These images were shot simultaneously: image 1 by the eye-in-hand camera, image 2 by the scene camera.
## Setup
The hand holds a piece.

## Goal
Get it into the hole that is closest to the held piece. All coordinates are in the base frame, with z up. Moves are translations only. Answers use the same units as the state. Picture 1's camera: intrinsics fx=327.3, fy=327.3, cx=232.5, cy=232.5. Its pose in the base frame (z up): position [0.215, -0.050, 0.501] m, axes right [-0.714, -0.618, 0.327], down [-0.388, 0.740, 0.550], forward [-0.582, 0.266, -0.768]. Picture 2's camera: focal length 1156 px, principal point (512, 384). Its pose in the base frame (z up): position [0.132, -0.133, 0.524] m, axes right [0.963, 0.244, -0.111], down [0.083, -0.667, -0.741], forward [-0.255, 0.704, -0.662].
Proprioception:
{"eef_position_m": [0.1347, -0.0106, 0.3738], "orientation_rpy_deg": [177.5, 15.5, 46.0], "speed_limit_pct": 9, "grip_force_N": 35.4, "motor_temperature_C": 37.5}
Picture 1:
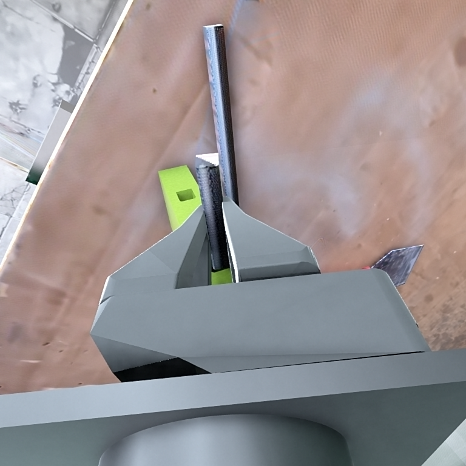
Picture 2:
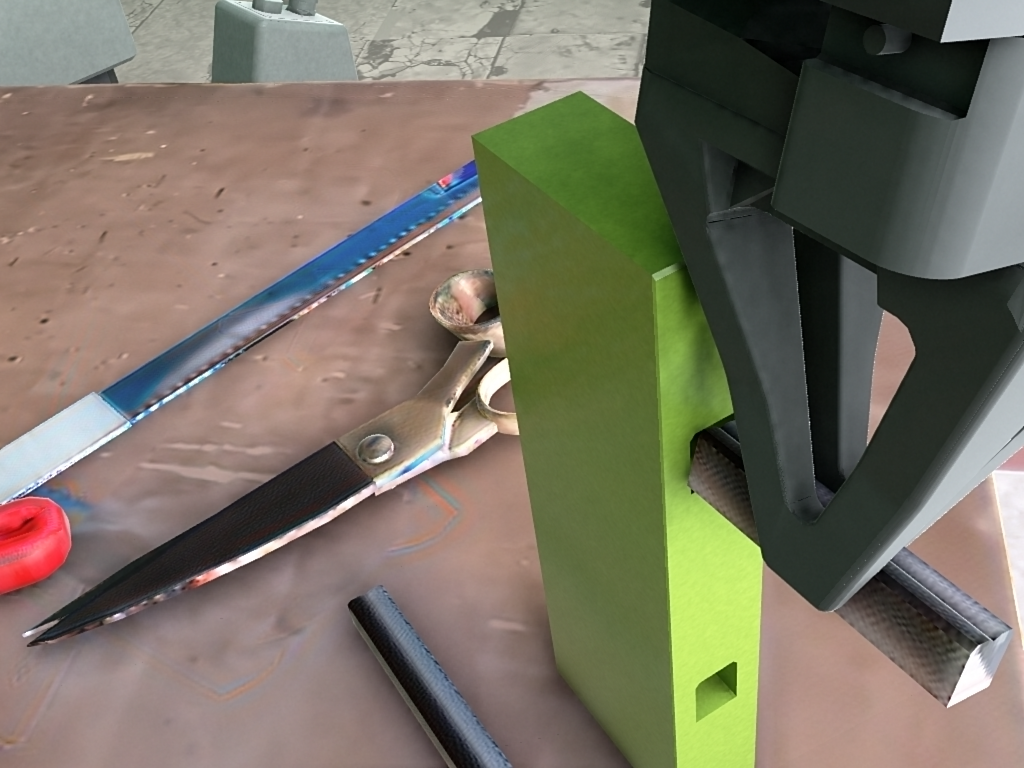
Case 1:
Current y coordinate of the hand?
-0.0106 m
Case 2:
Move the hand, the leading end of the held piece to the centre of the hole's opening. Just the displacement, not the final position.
[0.0002, 0.0019, -0.0019]
